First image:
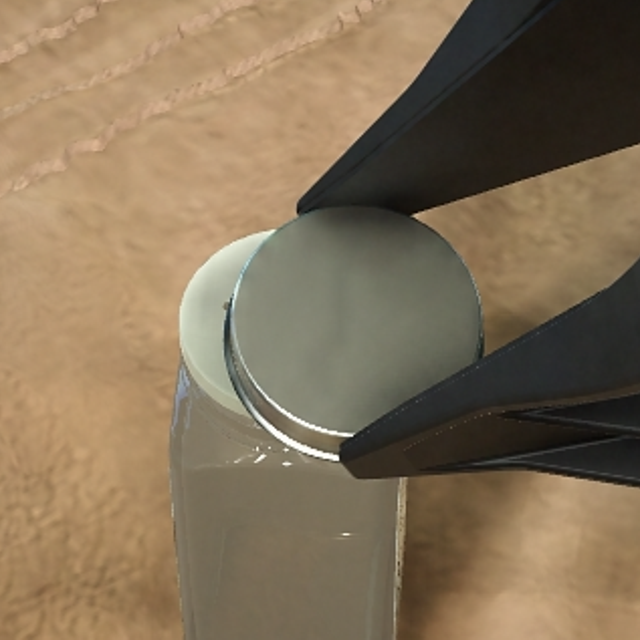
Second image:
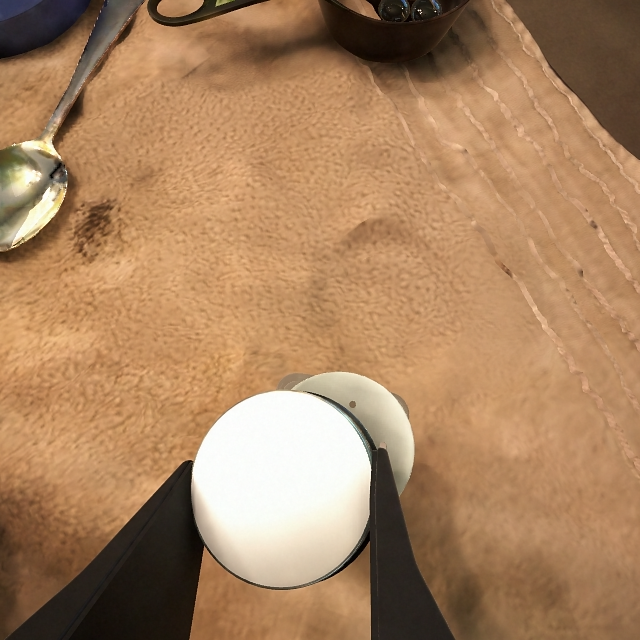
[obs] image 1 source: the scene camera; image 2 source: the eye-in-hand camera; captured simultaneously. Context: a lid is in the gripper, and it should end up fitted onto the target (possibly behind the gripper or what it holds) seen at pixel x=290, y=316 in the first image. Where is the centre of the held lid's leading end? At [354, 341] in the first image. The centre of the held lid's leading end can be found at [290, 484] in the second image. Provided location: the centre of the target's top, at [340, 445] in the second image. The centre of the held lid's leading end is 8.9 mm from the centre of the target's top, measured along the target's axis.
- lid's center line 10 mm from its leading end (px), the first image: [357, 319]
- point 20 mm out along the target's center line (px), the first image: [288, 247]
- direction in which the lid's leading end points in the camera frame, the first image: [-0.09, 0.45, 0.89]
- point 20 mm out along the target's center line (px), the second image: [348, 438]
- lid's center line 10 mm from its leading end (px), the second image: [279, 485]
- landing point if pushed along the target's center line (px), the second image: [290, 484]
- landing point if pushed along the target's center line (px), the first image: [353, 370]
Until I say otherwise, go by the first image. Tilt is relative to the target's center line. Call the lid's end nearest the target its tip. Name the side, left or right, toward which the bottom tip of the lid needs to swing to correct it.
right
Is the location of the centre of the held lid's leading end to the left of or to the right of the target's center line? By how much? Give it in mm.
right, 10.8 mm
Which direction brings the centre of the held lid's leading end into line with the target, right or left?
left
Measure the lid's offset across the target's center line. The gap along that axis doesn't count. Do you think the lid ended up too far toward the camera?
Yes
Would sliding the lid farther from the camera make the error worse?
No
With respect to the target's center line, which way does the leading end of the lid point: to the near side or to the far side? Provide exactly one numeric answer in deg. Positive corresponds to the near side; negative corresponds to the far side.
-13
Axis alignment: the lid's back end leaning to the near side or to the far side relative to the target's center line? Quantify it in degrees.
near side, 13°
